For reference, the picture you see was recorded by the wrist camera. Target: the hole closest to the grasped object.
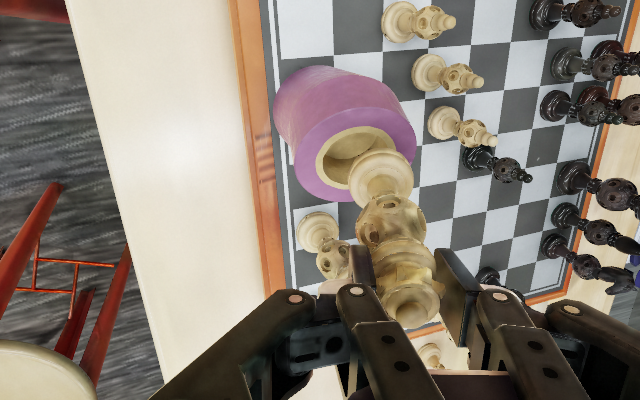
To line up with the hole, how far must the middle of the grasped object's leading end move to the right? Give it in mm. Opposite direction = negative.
-9.4

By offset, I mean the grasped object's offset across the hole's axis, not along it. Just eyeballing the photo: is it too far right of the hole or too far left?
It's too far right.

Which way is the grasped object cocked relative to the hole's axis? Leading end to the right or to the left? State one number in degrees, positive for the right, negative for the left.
+2.4

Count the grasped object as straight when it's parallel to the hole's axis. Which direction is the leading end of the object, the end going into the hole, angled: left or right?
right

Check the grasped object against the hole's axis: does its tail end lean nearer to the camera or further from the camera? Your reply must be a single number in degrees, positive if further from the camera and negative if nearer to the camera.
-20.5

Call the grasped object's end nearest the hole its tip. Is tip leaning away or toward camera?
away
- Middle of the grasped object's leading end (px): [379, 177]
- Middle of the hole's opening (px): [356, 160]
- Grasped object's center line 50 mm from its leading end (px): [394, 225]
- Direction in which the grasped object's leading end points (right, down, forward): [0.00, -0.49, 0.87]
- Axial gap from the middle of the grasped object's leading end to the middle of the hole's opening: 20.5 mm
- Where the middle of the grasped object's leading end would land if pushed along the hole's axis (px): [370, 154]
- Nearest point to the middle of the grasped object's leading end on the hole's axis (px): [364, 184]
